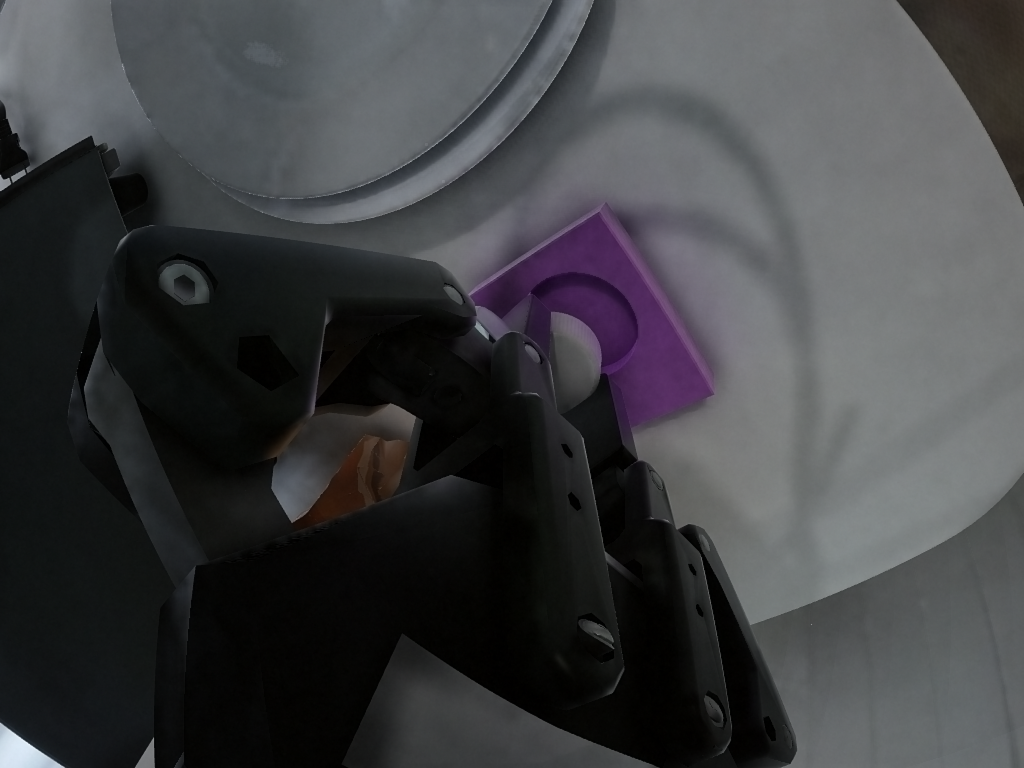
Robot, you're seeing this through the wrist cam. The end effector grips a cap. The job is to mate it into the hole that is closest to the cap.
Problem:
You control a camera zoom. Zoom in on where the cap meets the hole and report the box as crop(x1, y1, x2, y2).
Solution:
crop(420, 200, 680, 460)
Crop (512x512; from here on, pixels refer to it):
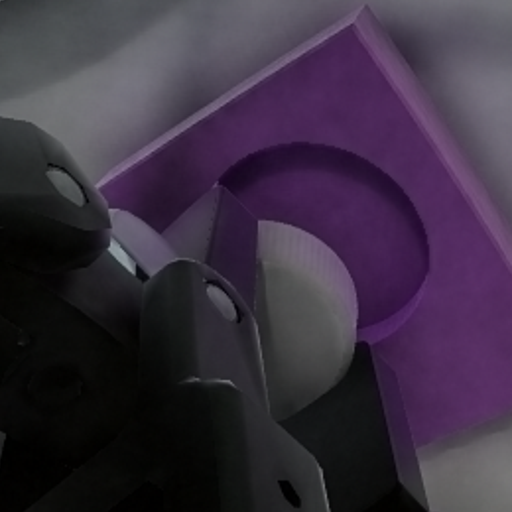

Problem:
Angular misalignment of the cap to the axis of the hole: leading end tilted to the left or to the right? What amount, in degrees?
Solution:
left, 11°

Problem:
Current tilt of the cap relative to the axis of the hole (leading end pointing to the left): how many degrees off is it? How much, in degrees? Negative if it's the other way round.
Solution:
11

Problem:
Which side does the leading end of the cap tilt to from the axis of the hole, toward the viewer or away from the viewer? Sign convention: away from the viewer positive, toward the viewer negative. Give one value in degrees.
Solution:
5

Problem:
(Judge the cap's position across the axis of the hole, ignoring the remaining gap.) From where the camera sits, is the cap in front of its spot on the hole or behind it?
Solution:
behind

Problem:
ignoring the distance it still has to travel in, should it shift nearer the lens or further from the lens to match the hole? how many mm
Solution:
nearer the lens, 9.5 mm
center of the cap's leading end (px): [257, 308]
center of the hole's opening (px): [311, 253]
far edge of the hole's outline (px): [268, 339]
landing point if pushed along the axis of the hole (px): [265, 292]
